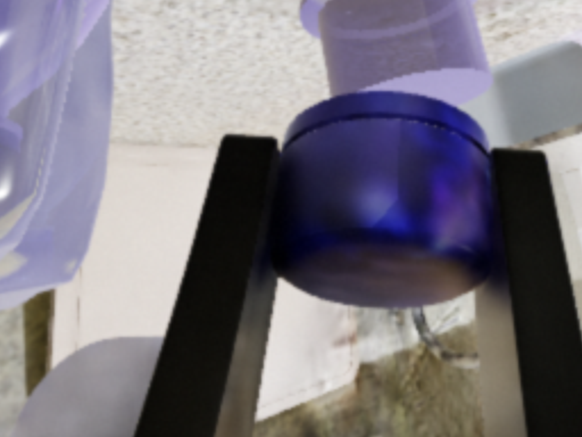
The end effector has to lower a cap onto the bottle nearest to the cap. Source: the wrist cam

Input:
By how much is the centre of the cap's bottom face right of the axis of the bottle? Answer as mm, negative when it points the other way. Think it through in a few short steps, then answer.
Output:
Leading end at (386, 151), bottle at (413, 99)
Gap along the axis ≈ 8.1 mm
Pushed straight on, it lands at (376, 101)
Its miss has a component of 37.1 px left
Scale that way ≈ 6.34 px/mm
Offset = 37.1 / 6.34 = 5.9 mm
Answer: -5.9
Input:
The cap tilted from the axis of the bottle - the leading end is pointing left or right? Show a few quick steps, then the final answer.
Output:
Leading end at (386, 151)
10 mm back along its center line: (383, 214)
If it were straight, that would be at (399, 219)
The difference has a component of 13.4 px left
At about 7.05 px/mm, that's 13.4 / 7.05 = 1.9 mm
Its rear end leans asin(1.9 / 10) = 11° that way, so its leading end points right
Answer: right
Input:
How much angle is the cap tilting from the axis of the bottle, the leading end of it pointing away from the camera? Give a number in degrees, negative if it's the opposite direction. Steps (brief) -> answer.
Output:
If it were straight, the cap would be seen about 79° from end-on
It's seen about 59° from end-on
Its rear end leans 79 - 59 = 20° towards the camera, so its leading end points away from the camera
Answer: 20
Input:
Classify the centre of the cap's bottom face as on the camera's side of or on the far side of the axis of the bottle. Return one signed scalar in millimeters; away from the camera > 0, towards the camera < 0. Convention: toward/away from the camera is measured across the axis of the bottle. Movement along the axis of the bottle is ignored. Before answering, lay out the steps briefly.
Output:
Leading end at (386, 151), bottle at (413, 99)
Gap along the axis ≈ 8.1 mm
Pushed straight on, it lands at (376, 101)
Its miss has a component of 6.3 px towards the camera
Scale that way ≈ 1.77 px/mm
Offset = 6.3 / 1.77 = 3.6 mm
Answer: -3.6
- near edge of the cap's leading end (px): (378, 90)
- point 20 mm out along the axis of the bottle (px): (441, 225)
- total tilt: 23°
